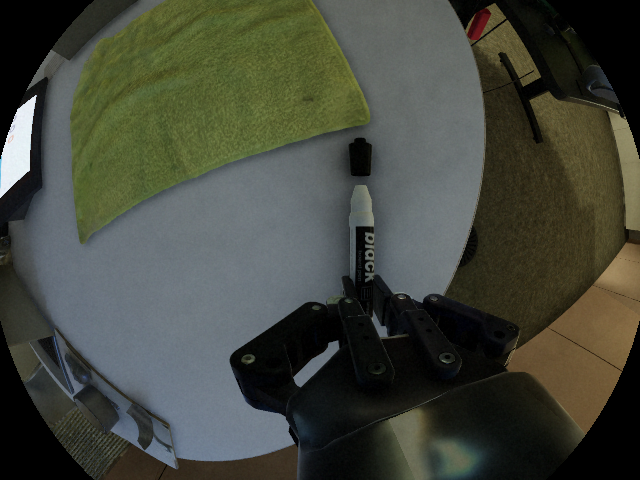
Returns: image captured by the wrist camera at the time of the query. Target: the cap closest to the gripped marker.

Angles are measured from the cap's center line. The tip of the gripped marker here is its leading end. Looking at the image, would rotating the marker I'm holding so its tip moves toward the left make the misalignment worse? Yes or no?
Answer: Yes

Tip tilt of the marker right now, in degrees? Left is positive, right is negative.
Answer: +2°

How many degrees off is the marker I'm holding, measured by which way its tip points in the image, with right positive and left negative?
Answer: -2°

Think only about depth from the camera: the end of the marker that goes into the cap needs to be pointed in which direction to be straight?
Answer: Toward the camera

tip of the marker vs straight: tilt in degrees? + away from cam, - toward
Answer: +5°

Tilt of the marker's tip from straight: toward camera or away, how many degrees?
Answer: Away, 5°
